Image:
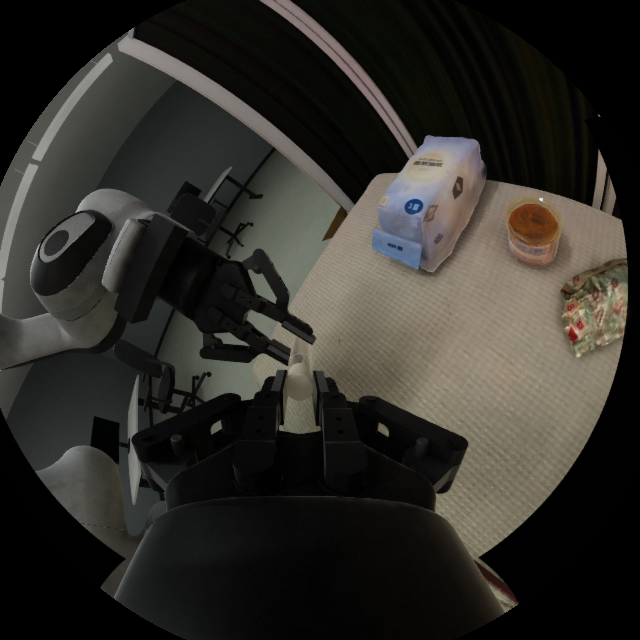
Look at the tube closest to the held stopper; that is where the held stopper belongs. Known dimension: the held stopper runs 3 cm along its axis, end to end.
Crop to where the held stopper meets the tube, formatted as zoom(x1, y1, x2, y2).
zoom(240, 320, 340, 420)
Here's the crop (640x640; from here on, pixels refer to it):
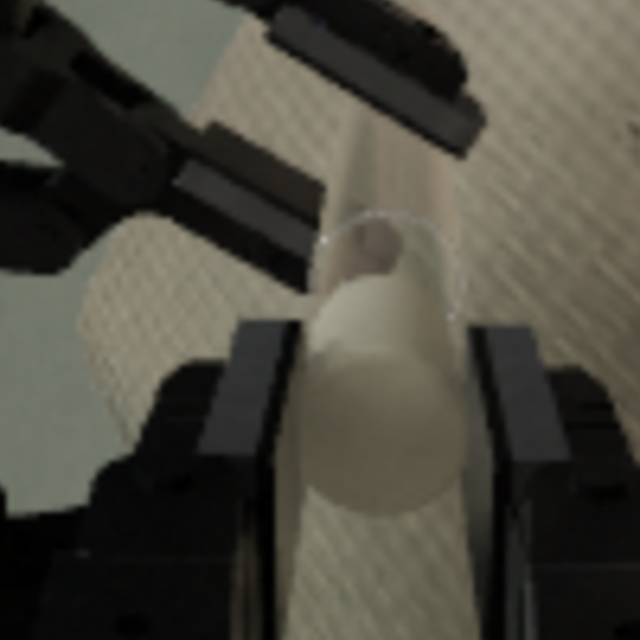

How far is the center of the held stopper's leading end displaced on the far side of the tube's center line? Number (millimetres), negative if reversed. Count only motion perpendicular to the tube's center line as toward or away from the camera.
2.4

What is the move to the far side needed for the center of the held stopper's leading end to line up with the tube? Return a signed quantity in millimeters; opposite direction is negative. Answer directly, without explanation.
-2.4

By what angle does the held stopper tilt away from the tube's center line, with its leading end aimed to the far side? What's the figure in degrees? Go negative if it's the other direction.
-0.1

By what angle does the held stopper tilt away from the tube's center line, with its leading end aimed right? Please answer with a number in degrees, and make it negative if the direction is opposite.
-0.6

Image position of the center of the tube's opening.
(387, 285)

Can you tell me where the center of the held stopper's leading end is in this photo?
(381, 335)

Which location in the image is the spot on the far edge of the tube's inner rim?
(385, 349)

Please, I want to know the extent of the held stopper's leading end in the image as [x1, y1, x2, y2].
[314, 272, 449, 397]

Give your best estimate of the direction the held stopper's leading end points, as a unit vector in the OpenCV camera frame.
[-0.07, -0.15, 0.99]

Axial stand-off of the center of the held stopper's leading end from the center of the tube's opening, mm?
Unclear from this far: probably 0 to 20 mm. A closer look would help.

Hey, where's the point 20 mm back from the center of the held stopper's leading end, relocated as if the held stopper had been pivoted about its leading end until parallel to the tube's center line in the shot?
(378, 400)

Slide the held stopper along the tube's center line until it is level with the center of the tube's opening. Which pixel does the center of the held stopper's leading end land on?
(383, 302)
